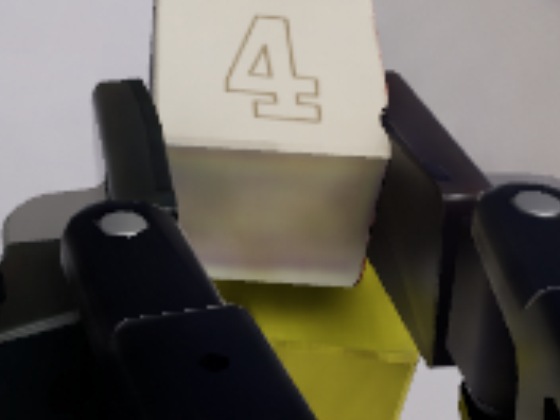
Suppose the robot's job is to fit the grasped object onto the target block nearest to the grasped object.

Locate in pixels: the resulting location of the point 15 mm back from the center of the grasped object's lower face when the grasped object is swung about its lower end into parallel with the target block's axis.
[258, 122]
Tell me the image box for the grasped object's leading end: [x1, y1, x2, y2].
[141, 110, 361, 291]
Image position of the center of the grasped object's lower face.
[246, 194]
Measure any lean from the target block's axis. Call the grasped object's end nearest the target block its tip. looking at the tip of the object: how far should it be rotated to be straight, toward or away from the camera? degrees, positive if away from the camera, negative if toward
-3°
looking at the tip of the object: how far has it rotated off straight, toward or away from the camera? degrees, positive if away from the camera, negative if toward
+3°
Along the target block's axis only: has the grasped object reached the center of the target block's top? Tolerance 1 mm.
No
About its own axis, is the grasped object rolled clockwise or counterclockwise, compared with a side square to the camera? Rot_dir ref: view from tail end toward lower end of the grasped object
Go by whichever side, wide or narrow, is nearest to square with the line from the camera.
Counterclockwise
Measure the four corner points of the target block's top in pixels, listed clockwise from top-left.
[207, 163], [406, 187], [422, 364], [195, 334]
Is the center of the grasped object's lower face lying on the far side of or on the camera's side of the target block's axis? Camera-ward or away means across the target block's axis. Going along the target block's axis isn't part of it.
Far side
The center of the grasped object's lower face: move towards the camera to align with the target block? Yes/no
Yes
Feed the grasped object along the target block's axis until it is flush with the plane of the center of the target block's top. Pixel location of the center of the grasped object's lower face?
[241, 224]
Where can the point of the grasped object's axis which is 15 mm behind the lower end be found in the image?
[257, 126]
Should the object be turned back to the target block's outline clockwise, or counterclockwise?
clockwise
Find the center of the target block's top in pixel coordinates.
[306, 256]
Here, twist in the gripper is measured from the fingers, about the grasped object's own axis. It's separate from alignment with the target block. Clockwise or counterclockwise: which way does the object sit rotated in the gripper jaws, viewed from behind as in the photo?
Clockwise
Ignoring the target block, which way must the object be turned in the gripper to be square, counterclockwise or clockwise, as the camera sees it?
It must be turned counterclockwise in the gripper.
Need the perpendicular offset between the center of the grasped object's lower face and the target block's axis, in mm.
10.4
